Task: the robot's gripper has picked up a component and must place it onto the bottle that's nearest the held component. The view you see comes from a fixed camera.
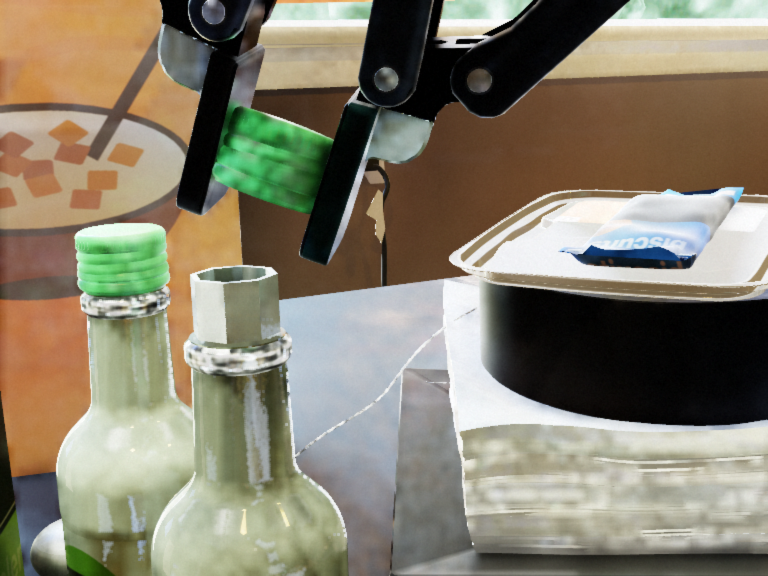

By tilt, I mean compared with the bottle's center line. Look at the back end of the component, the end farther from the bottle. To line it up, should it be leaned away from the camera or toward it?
Toward it

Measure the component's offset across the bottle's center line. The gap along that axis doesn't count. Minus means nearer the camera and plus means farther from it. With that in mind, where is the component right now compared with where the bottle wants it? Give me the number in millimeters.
-6.5 mm

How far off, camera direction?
6.5 mm too close to the camera.

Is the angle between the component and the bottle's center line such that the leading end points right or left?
Left

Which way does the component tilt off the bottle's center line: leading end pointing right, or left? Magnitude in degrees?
22° left

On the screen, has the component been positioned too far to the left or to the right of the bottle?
It has been positioned too far to the right.
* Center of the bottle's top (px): (233, 274)
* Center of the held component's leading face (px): (264, 197)
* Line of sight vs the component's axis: 87°
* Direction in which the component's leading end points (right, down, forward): [-0.34, 0.93, 0.10]
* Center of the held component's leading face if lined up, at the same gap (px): (228, 194)
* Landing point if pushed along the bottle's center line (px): (268, 277)
